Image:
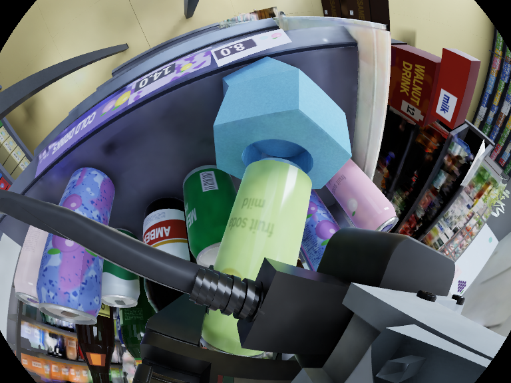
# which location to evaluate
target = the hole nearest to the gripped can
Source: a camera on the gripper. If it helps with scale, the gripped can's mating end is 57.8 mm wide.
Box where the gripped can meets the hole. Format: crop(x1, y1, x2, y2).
crop(150, 80, 440, 370)
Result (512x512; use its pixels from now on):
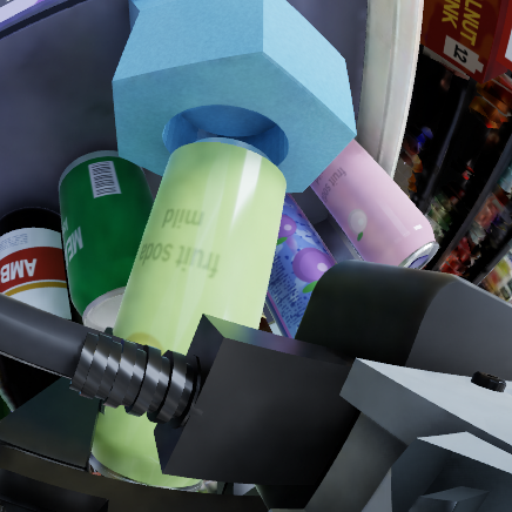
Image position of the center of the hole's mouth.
(225, 145)
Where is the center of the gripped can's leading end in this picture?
(229, 163)
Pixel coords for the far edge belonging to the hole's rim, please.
(222, 176)
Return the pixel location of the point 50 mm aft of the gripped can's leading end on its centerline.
(205, 260)
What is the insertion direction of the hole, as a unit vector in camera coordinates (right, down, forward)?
[0.15, -0.90, 0.41]
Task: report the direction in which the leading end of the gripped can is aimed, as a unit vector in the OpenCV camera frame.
[0.26, -0.88, 0.40]
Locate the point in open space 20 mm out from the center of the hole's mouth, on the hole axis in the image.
(220, 183)
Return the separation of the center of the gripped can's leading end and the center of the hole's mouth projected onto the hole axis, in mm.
3.0 mm
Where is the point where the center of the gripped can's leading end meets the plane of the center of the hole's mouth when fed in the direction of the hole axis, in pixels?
(230, 158)
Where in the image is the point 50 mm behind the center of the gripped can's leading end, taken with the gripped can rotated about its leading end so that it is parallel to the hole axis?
(218, 262)
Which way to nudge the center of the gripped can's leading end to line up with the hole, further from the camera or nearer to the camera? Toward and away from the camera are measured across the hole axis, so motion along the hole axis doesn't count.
nearer
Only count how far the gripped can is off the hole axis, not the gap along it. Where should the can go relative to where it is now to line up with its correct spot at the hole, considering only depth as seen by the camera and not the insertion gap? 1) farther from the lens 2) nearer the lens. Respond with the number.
2
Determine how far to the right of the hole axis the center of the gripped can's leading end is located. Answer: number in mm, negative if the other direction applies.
3.2
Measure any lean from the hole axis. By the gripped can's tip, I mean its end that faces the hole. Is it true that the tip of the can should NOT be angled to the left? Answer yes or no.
no
